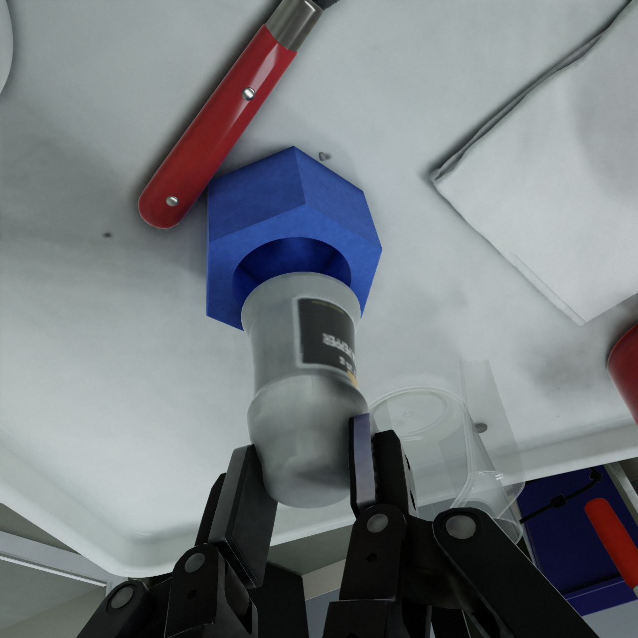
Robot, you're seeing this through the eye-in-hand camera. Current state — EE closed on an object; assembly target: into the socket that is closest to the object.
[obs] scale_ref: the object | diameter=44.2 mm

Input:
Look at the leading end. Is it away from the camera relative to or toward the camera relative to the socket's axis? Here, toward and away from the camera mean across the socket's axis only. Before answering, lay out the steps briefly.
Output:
Leading end at (301, 314), socket at (292, 284)
Gap along the axis ≈ 9.0 mm
Pushed straight in, it lands at (298, 297)
Its miss has a component of 13.8 px away from the camera
Scale that way ≈ 1.89 px/mm
Offset = 13.8 / 1.89 = 7.3 mm
Final answer: Away
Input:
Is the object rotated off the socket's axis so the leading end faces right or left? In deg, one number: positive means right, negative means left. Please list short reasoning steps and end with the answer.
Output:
Leading end at (301, 314)
50 mm back along its center line: (308, 429)
If it were straight, that would be at (319, 428)
The difference has a component of 10.8 px left
At about 3.18 px/mm, that's 10.8 / 3.18 = 3.4 mm
Its back end leans asin(3.4 / 50) = 4° that way, so its leading end points right
Final answer: 4
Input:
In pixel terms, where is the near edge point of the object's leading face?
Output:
(294, 270)
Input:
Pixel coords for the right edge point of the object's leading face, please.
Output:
(360, 308)
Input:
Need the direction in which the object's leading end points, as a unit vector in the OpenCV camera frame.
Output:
[-0.07, -0.73, 0.68]
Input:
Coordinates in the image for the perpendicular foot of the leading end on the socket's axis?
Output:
(294, 301)
